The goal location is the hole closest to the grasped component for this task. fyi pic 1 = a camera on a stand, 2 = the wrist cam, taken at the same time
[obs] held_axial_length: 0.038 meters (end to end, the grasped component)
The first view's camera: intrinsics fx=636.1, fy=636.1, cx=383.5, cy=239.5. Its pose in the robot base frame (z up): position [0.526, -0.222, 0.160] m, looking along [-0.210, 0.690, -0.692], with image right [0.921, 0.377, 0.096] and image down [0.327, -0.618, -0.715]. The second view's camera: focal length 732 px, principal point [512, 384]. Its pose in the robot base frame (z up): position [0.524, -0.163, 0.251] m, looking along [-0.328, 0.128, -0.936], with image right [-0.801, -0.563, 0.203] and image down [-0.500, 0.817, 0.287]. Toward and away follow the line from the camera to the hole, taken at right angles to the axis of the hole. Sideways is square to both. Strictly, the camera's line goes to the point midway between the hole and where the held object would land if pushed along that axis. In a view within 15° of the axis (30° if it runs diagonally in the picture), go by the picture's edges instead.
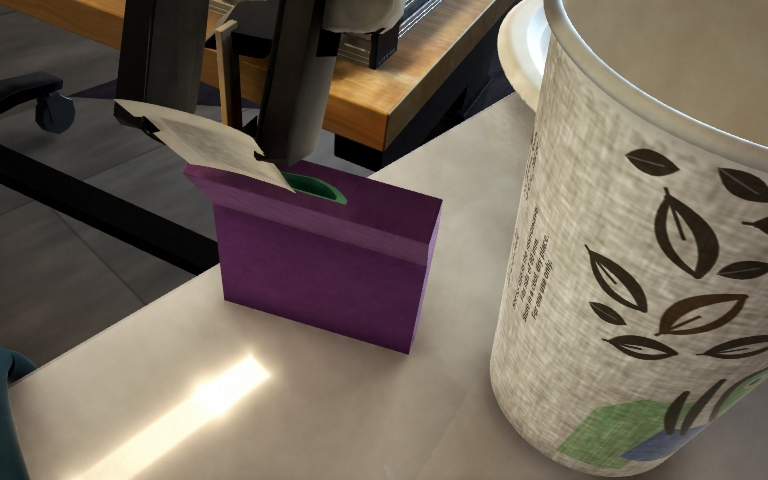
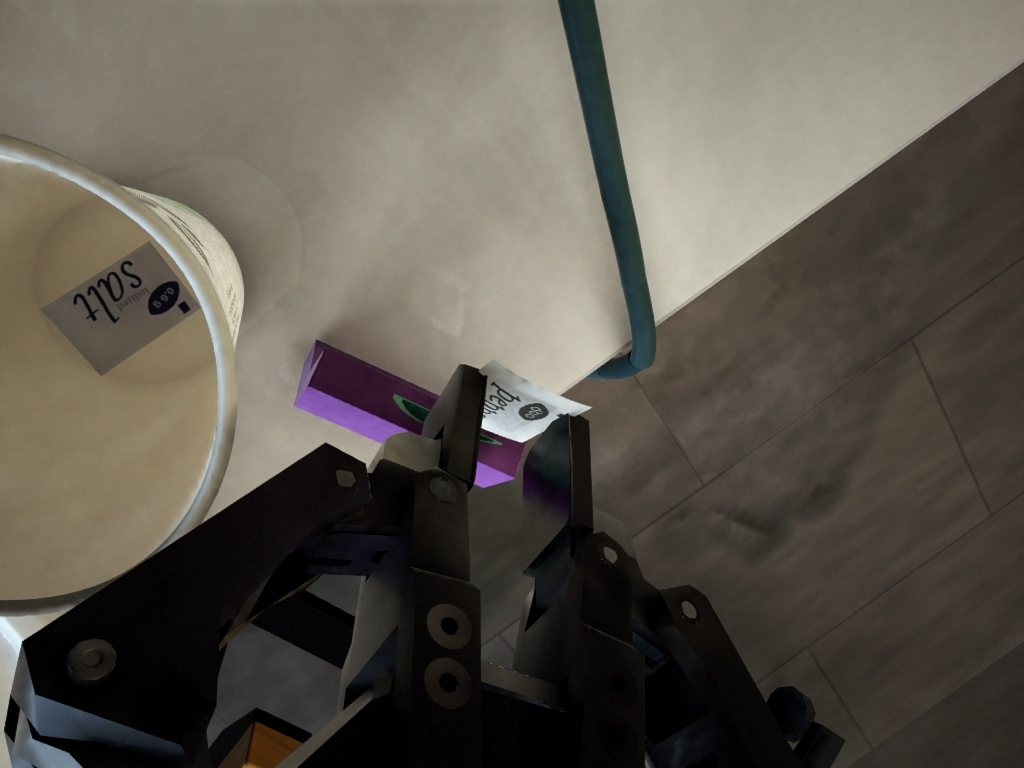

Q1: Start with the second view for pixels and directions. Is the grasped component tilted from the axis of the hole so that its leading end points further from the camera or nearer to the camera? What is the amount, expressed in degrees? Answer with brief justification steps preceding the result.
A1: Leading end at [479, 425]
30 mm back along its center line: [528, 395]
If it were straight, that would be at [526, 402]
The difference has a component of 5.1 px further from the camera
At about 3.69 px/mm, that's 5.1 / 3.69 = 1.4 mm
Its back end leans asin(1.4 / 30) = 3° that way, so its leading end points nearer to the camera
Answer: nearer, 3°
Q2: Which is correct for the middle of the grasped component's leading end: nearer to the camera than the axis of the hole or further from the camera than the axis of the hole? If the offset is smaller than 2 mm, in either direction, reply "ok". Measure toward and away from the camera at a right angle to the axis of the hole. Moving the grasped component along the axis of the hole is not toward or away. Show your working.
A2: The second view: leading end at [479, 425], hole at [446, 426]
The first view: leading end at [243, 176], hole at [282, 177]
Let g be the gap along the axis, d the offset away from the second view's camera, and s the offset downward in the second view
s ≈ 4.0 mm
In the second view it looks 7.9 mm out along the axis: 0.37 g + 0.93 d - 0.02 s = 7.9
In the first view it looks 4.5 mm out along the axis: 0.39 g - 0.03 d + 0.92 s = 4.5
Solving: g = 2.7 mm, d = 7.5 mm
Answer: further
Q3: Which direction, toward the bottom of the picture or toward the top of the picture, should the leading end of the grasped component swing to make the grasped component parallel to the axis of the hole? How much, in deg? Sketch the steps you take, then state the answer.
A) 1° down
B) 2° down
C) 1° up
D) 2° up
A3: Leading end at [479, 425]
30 mm back along its center line: [528, 395]
If it were straight, that would be at [526, 402]
The difference has a component of 5.0 px toward the top of the picture
At about 4.19 px/mm, that's 5.0 / 4.19 = 1.2 mm
Its back end leans asin(1.2 / 30) = 2° that way, so its leading end points toward the bottom of the picture
Answer: D
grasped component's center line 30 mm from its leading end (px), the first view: [198, 130]
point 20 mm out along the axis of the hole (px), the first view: [262, 144]
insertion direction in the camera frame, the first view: [0.05, 0.25, 0.97]
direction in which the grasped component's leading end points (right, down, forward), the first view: [0.06, 0.19, 0.98]
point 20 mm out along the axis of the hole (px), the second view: [473, 411]
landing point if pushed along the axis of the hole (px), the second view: [476, 427]
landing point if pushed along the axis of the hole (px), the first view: [246, 180]
